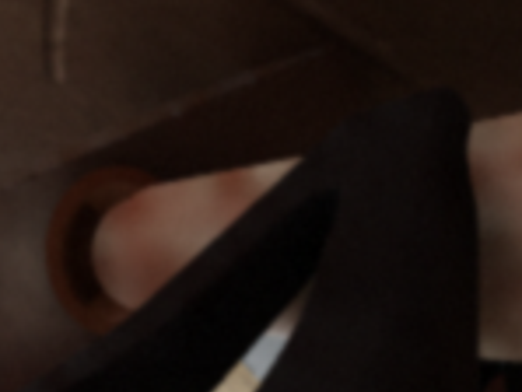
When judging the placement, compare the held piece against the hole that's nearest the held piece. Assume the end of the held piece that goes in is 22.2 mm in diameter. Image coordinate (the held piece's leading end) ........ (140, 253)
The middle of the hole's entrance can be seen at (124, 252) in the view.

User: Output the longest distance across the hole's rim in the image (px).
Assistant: 139

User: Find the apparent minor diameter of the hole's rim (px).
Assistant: 119

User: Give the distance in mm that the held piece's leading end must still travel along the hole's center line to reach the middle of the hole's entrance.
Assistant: 3 mm

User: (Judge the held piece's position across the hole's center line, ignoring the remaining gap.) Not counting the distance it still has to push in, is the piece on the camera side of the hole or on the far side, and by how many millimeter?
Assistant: On the far side, 2 mm.

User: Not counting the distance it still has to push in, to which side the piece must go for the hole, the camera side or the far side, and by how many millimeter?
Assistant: To the camera side, 2 mm.

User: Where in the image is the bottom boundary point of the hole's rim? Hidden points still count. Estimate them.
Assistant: (126, 322)

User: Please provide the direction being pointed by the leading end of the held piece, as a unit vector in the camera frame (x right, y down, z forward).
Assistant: [-0.61, 0.13, 0.78]

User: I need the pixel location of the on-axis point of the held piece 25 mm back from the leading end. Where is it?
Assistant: (218, 251)

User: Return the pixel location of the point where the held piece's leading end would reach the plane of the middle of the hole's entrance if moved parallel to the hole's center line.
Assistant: (132, 253)

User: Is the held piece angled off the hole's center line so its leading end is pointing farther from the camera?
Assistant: Yes

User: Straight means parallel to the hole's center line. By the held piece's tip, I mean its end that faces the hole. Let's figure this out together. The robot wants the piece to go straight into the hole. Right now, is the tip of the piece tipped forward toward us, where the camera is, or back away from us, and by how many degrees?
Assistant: Back away from us, 4 degrees.
